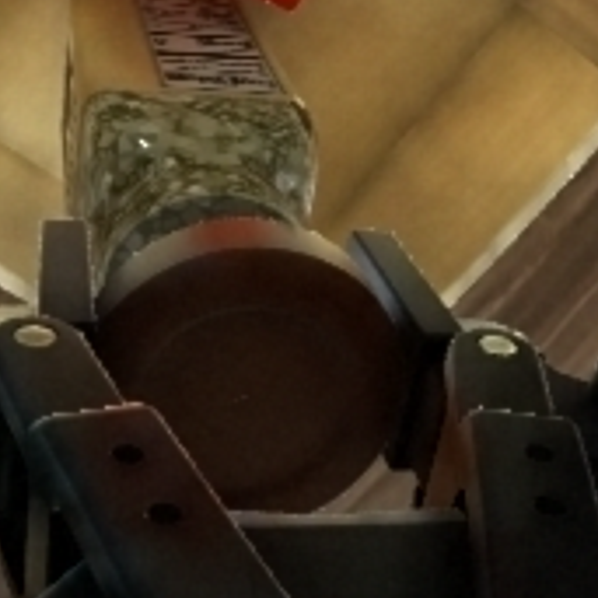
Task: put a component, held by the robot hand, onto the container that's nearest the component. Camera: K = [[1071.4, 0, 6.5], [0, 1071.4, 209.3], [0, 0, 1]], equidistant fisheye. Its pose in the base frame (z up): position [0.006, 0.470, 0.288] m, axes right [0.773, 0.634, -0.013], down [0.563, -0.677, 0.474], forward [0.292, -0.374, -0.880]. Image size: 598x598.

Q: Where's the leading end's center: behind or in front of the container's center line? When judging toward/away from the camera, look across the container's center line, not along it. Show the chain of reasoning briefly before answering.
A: Leading end at (233, 364), container at (210, 293)
Gap along the axis ≈ 21.7 mm
Pushed straight on, it lands at (210, 282)
Its miss has a component of 10.4 px toward the viewer
Scale that way ≈ 5.25 px/mm
Offset = 10.4 / 5.25 = 2.0 mm
So: in front

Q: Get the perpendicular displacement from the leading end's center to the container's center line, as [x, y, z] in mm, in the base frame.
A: [1.4, -1.5, 0.0]

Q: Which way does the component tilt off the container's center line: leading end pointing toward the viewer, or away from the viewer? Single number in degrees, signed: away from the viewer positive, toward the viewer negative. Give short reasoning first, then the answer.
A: If it were straight, the component would be seen about 38° from end-on
It's seen about 31° from end-on
Its back end leans 38 - 31 = 7° toward the viewer, so its leading end points away from the viewer
So: 7

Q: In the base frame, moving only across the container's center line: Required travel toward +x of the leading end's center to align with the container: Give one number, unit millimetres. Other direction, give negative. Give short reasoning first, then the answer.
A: Move to the right ≈ -0.5 mm, along [0.53, 0.85, 0.00]
Move away from the viewer ≈ 2.0 mm, along [0.85, -0.53, 0.00]
x: -0.5 × 0.53 + 2.0 × 0.85 = 1.4 mm
So: 1.4

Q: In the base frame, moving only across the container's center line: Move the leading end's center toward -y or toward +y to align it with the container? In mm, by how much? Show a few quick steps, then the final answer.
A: Move to the right ≈ -0.5 mm, along [0.53, 0.85, 0.00]
Move away from the viewer ≈ 2.0 mm, along [0.85, -0.53, 0.00]
y: -0.5 × 0.85 + 2.0 × -0.53 = -1.5 mm
So: 1.5 mm -y

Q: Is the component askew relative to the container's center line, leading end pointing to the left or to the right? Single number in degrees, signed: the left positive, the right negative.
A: 0

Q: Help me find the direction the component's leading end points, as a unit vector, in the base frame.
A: [0.11, -0.07, -0.99]

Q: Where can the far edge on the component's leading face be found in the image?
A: (265, 487)

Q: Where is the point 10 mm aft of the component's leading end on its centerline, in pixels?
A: (243, 401)

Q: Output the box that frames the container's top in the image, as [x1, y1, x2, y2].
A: [95, 191, 323, 384]

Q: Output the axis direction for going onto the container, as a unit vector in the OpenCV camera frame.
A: [0.01, -0.47, 0.88]

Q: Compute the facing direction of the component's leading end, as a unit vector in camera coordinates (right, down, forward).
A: [0.06, -0.36, 0.93]

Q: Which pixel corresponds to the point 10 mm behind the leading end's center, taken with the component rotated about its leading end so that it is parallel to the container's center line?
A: (245, 408)

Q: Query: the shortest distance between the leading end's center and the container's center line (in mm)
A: 2.0
